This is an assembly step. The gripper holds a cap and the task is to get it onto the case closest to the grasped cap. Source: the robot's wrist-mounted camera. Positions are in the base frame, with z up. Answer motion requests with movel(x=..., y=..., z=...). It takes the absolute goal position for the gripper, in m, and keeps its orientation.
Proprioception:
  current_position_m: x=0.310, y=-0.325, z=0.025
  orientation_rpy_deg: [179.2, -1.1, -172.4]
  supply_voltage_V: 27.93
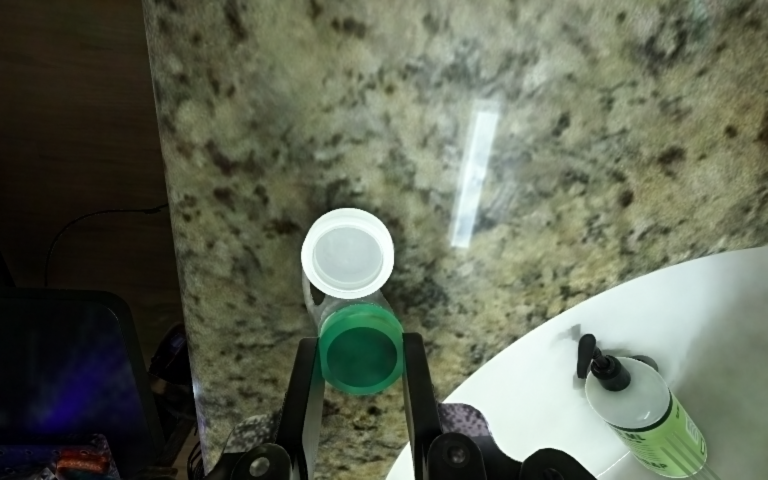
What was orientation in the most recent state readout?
[179.2, -1.1, -172.4]
